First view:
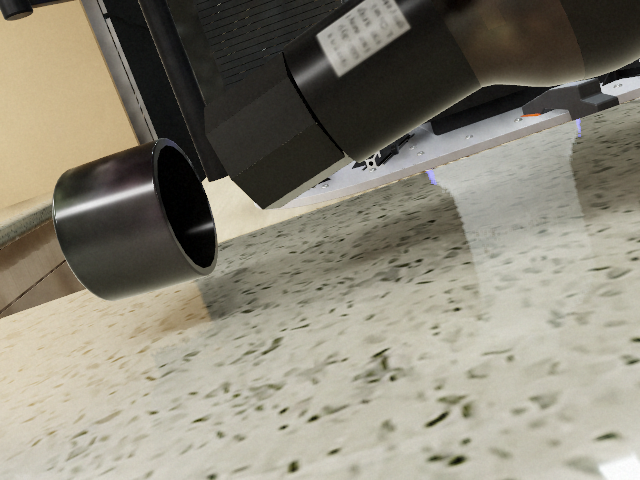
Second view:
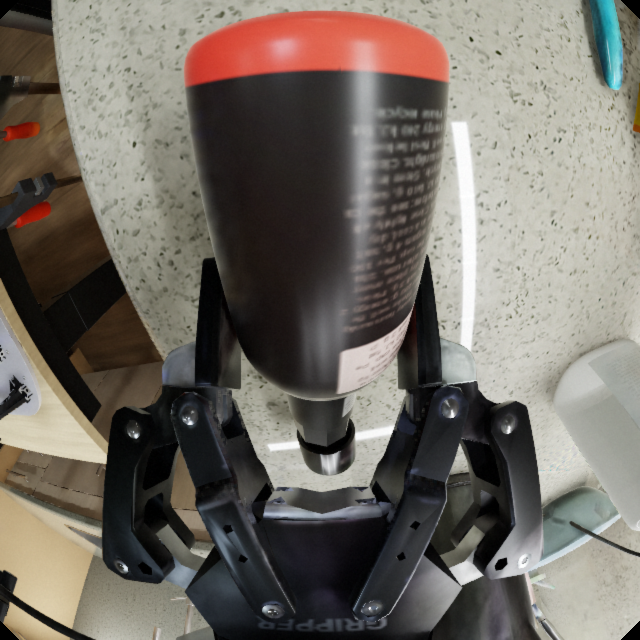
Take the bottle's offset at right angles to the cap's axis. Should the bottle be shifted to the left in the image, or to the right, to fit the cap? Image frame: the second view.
It should be shifted to the right.

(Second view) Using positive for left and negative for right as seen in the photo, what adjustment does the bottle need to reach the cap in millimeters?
-1.1 mm

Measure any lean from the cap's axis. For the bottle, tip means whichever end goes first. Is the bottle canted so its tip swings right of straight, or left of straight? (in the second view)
Left

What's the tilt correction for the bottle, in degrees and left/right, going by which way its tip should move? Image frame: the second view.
3° right

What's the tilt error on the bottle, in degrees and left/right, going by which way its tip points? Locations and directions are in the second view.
3° left

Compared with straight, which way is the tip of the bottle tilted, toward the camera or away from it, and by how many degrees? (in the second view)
Away from the camera, 17°

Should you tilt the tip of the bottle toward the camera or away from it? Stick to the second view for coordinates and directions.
toward

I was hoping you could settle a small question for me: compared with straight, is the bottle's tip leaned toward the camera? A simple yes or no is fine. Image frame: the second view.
No

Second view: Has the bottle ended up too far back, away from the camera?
No
